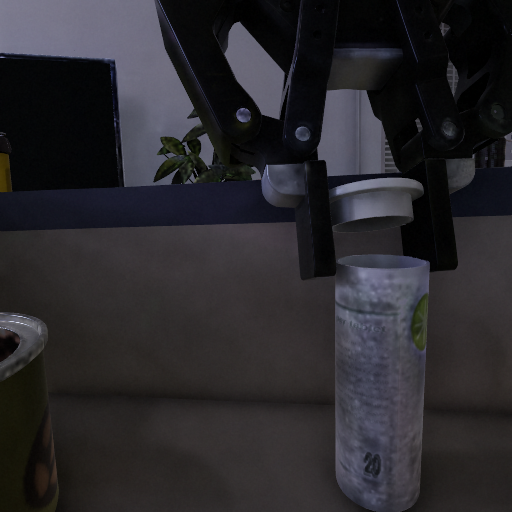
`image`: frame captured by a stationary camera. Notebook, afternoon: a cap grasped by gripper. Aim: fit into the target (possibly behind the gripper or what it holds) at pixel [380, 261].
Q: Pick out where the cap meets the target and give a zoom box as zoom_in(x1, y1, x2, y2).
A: zoom_in(270, 110, 470, 310)
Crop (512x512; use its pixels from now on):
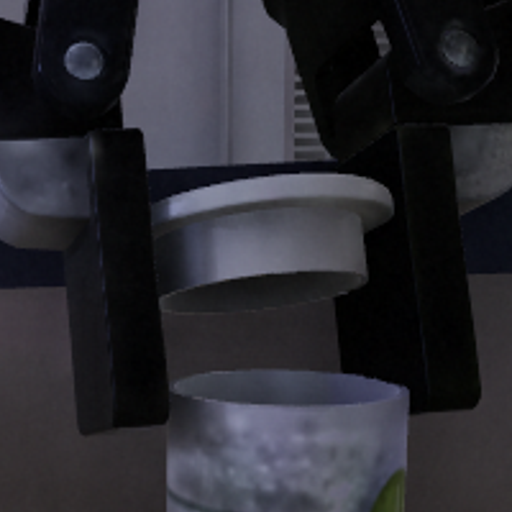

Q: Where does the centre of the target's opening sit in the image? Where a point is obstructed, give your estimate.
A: (283, 386)

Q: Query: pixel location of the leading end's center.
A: (257, 294)

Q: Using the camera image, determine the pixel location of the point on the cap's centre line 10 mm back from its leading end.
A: (249, 221)

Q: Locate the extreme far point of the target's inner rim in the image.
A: (282, 371)

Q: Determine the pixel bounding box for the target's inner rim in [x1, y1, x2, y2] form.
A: [174, 371, 400, 406]

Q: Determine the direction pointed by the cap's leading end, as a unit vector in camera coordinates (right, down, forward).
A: [0.07, 0.99, -0.12]

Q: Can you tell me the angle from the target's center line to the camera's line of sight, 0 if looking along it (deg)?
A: 80.7

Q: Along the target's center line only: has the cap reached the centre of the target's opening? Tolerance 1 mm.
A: No

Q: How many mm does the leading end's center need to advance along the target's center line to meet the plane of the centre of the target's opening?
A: 12 mm

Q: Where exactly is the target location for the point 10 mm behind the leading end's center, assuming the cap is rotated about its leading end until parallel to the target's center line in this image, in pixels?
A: (258, 218)

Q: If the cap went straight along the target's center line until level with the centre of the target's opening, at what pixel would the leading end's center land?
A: (255, 382)

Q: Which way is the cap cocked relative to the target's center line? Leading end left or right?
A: Right

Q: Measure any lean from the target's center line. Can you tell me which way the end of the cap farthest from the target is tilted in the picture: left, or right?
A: Left

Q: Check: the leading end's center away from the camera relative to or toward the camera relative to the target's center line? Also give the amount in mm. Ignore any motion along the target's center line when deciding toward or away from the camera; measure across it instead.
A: 3 mm away

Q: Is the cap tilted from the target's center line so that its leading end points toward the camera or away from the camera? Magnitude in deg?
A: 13.8 degrees toward

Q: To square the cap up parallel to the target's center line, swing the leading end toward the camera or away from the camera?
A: Away
